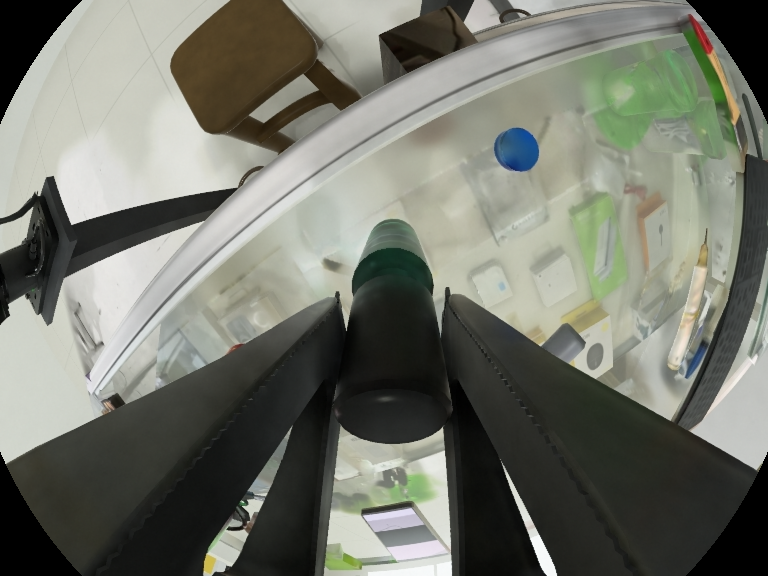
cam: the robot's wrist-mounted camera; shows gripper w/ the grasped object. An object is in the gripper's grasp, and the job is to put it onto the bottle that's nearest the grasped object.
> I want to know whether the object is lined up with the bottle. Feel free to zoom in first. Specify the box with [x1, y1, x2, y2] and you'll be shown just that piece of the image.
[240, 130, 580, 470]
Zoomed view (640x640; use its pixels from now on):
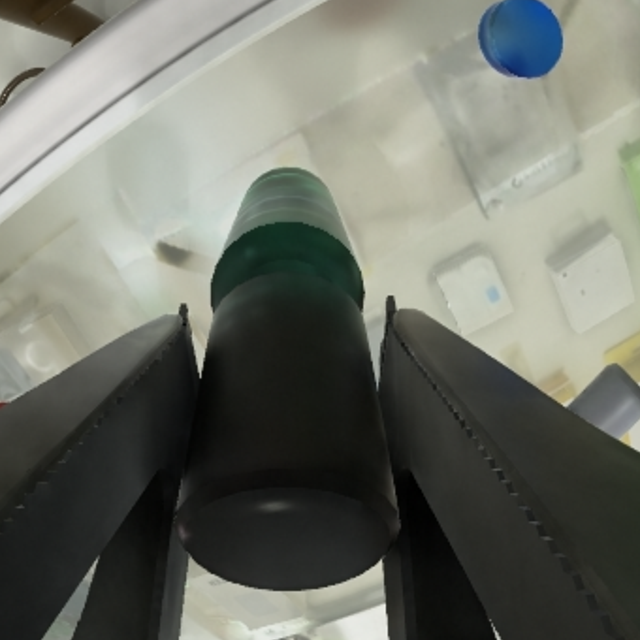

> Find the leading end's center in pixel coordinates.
(288, 339)

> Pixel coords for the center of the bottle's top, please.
(287, 312)

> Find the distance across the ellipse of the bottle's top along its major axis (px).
118 px

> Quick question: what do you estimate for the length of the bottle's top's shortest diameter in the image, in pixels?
108 px

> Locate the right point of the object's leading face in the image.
(366, 339)

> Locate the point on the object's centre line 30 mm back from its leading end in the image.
(286, 534)

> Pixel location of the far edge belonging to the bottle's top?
(286, 364)

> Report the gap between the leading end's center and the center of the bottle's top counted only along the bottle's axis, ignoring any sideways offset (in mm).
20.5 mm

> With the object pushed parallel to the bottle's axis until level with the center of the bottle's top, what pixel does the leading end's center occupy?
(288, 285)

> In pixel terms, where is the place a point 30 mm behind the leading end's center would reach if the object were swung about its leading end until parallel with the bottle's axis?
(286, 493)

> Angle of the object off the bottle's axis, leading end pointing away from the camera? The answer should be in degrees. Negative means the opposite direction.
-11

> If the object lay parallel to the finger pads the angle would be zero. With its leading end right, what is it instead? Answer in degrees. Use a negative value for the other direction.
0

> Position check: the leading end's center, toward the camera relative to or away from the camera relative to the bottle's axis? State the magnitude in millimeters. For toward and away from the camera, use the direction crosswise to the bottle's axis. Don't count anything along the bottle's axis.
Toward, 4.9 mm
